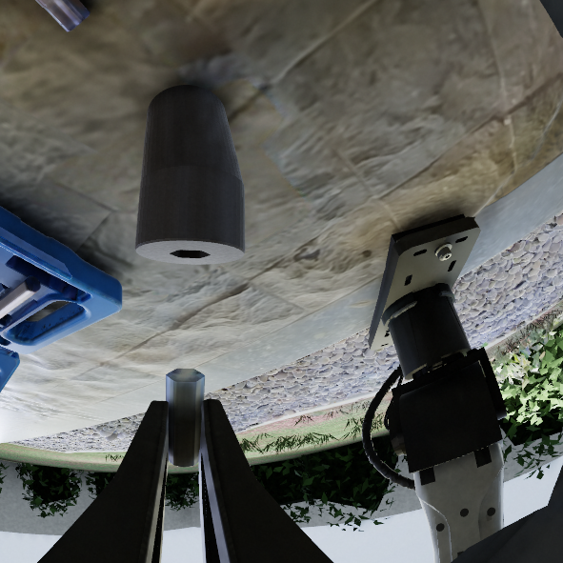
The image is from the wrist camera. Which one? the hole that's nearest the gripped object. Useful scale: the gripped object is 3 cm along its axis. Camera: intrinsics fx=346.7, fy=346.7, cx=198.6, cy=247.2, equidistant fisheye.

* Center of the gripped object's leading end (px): [185, 373]
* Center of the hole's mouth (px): [189, 254]
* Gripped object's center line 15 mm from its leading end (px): [184, 419]
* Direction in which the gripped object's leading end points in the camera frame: [0.03, -1.00, 0.00]
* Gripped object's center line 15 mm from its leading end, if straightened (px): [184, 423]
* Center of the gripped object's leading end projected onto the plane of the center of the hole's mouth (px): [189, 252]
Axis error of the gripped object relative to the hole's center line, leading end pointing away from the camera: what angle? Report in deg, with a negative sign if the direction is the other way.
-14
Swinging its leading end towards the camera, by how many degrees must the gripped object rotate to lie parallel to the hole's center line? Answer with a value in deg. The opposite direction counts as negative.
-14
